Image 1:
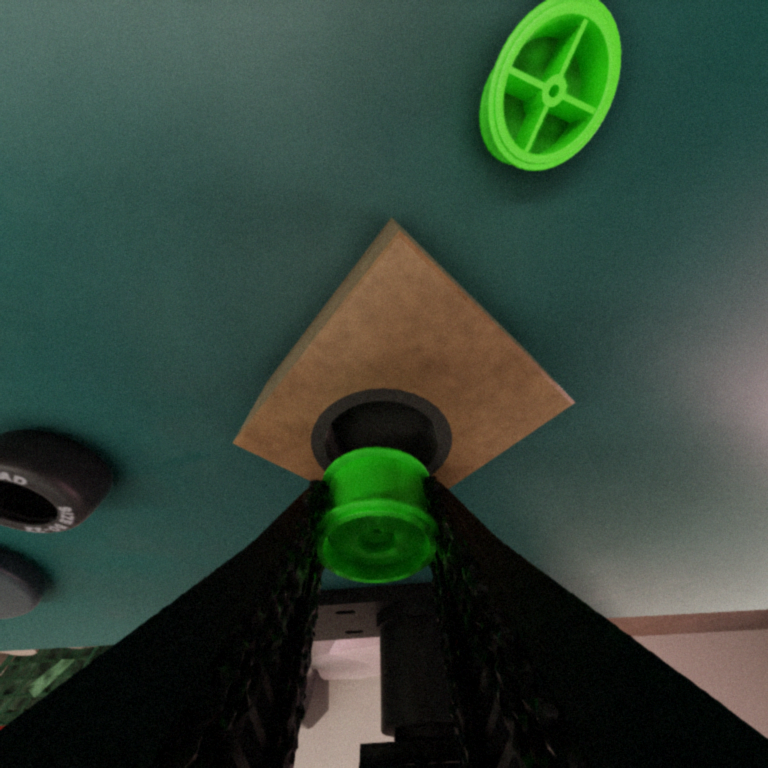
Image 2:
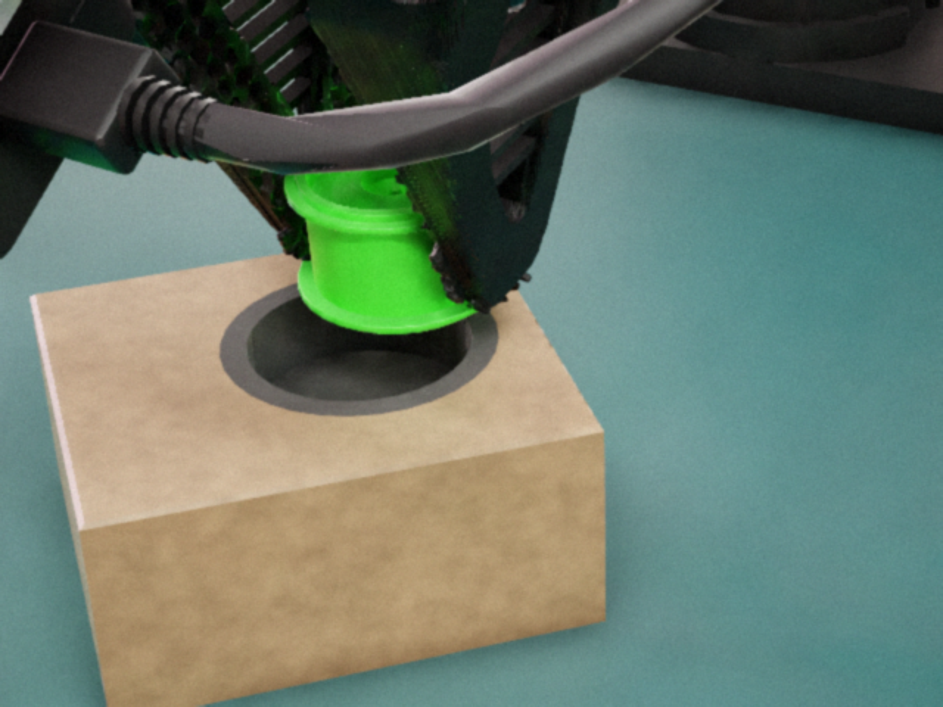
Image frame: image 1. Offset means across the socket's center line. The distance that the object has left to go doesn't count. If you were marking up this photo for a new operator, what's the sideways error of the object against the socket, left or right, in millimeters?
Left, 1.9 mm
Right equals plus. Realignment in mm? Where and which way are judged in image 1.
1.9 mm
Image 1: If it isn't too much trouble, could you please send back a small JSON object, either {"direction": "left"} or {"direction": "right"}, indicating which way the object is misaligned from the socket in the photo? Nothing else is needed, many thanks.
{"direction": "left"}
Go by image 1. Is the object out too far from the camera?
Yes
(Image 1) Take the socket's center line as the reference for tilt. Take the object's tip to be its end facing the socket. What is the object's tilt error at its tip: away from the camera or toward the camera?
The tip is off by 3.9° away from the camera.
